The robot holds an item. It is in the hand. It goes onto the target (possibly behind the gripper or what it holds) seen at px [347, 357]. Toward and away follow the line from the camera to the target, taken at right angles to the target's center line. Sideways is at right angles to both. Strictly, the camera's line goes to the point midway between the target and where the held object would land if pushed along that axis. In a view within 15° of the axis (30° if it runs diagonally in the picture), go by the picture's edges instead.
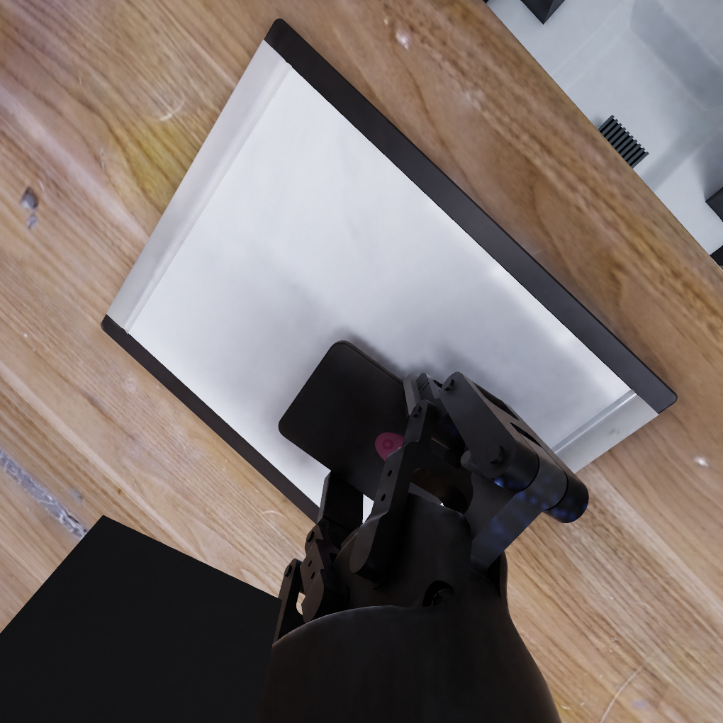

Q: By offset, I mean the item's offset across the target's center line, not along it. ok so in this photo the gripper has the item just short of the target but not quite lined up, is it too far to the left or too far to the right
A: too far to the right
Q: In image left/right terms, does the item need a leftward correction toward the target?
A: Yes
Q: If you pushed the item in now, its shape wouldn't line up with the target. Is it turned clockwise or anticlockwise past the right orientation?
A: It's turned anticlockwise past it.
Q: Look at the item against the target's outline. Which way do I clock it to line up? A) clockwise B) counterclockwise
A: A
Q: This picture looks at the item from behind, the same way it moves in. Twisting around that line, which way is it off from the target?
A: Counterclockwise.
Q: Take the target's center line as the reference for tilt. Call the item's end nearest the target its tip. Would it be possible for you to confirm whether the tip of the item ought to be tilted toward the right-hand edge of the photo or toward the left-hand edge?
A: It ought to be tilted toward the right-hand edge.
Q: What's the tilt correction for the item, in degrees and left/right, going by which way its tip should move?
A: 2.2° right
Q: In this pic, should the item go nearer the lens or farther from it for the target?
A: Nearer
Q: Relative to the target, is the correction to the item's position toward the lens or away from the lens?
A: Toward the lens
